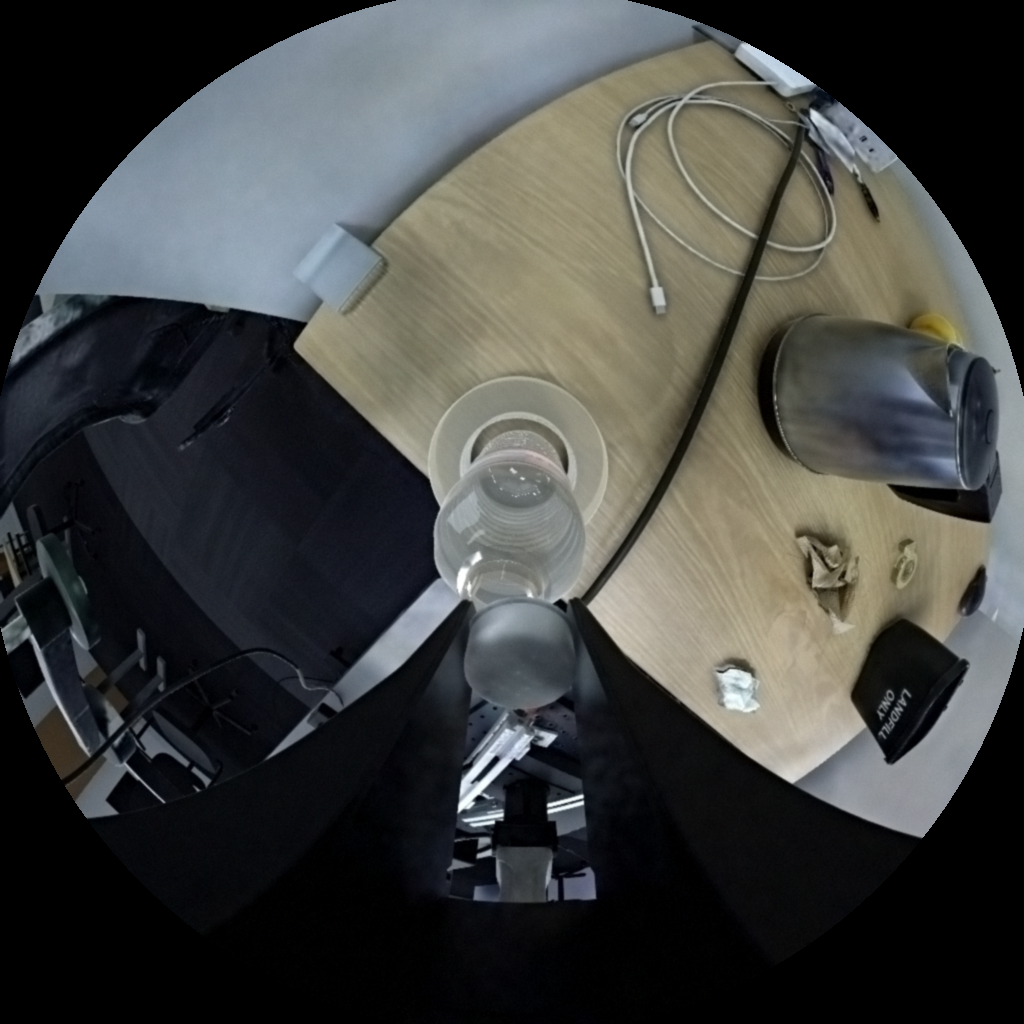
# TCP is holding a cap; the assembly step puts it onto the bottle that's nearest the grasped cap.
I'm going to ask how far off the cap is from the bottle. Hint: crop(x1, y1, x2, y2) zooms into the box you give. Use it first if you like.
crop(400, 520, 610, 730)
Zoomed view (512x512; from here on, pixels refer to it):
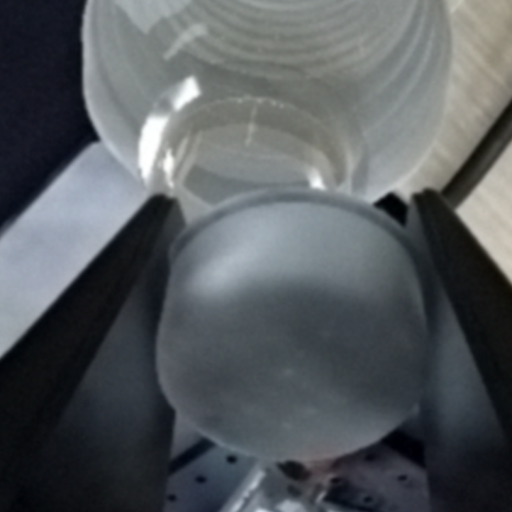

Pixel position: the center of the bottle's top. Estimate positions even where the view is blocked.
[246, 217]

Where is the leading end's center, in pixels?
[295, 298]

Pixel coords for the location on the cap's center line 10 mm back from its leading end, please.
[292, 362]

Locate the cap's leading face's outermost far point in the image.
[284, 393]

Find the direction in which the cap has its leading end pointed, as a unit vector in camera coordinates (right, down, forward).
[0.04, -0.31, 0.95]

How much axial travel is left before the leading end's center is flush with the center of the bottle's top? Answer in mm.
14.8 mm

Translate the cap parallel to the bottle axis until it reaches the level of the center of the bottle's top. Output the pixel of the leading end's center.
[298, 220]

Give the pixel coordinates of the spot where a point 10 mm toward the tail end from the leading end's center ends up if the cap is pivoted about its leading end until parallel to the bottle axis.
[292, 363]

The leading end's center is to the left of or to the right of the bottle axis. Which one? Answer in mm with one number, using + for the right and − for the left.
6.2

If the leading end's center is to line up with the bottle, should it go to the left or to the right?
Left
